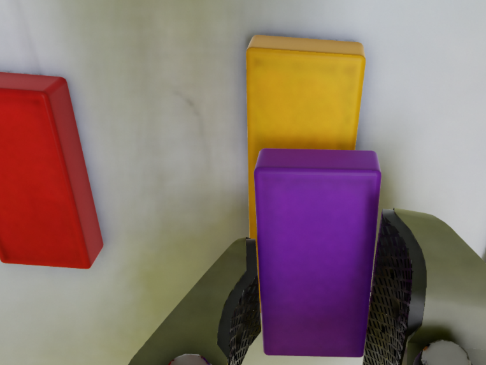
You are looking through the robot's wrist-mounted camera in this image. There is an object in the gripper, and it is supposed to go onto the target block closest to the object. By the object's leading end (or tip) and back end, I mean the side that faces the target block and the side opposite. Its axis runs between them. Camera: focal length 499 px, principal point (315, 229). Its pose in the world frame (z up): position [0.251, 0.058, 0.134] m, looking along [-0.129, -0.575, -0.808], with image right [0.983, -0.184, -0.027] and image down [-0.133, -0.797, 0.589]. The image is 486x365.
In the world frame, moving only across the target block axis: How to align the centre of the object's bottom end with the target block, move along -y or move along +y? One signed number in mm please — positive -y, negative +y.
-6.4
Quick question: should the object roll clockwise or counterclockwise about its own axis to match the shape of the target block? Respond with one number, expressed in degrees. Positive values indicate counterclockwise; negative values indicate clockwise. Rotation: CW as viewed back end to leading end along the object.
-2.6
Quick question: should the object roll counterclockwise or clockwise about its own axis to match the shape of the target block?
clockwise
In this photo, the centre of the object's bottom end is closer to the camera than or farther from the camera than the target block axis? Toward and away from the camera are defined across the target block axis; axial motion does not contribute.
farther
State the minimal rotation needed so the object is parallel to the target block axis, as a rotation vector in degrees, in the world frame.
[4, -1, 0]
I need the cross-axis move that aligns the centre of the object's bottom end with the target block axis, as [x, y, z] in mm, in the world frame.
[-4.4, 6.4, 0.0]
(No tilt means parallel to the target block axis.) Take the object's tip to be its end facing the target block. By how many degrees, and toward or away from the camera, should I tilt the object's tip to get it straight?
4.1 degrees, toward the camera.
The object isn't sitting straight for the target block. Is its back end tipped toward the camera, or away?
Toward
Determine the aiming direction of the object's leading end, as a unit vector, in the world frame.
[-0.02, -0.07, -1.00]
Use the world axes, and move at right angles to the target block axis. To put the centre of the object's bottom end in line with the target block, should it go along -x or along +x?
-x
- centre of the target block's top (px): (298, 208)
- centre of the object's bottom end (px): (316, 247)
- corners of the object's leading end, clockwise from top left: (259, 146), (377, 149), (361, 328), (267, 326)
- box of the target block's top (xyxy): [243, 46, 368, 319]
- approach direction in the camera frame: [0.03, -0.59, 0.81]
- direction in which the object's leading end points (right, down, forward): [0.02, -0.53, 0.85]
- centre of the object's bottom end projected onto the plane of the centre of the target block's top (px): (317, 223)
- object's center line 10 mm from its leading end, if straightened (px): (315, 271)
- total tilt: 4.1°
